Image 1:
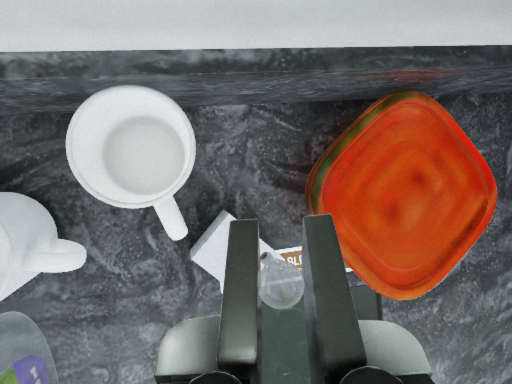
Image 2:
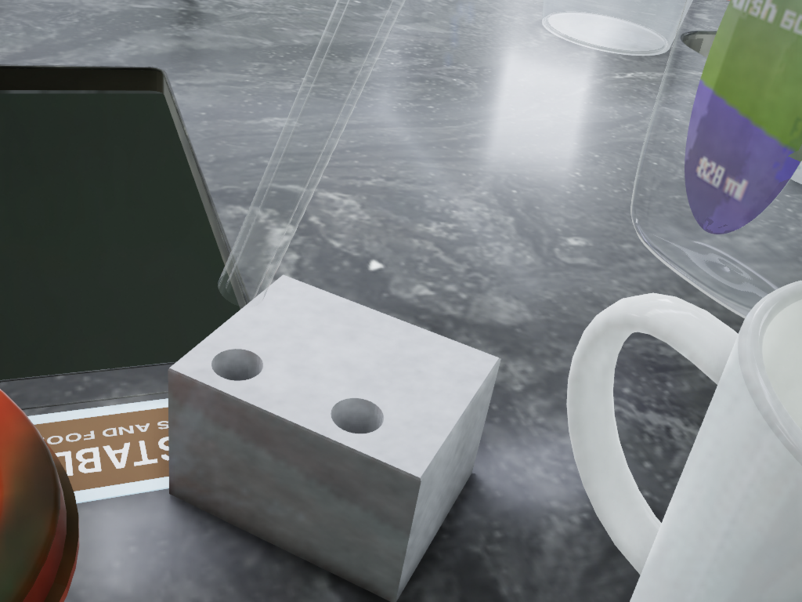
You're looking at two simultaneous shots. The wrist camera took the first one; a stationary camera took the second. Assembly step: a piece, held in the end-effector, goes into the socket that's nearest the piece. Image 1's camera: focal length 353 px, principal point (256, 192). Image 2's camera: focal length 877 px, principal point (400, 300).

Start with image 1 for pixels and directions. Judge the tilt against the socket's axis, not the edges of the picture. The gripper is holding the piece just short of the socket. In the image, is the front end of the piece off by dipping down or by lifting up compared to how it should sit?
down
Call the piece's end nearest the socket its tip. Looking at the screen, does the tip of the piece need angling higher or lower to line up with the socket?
Higher
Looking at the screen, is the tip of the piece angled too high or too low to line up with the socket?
Too low
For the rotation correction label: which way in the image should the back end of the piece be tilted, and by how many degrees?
Right, 14.1°
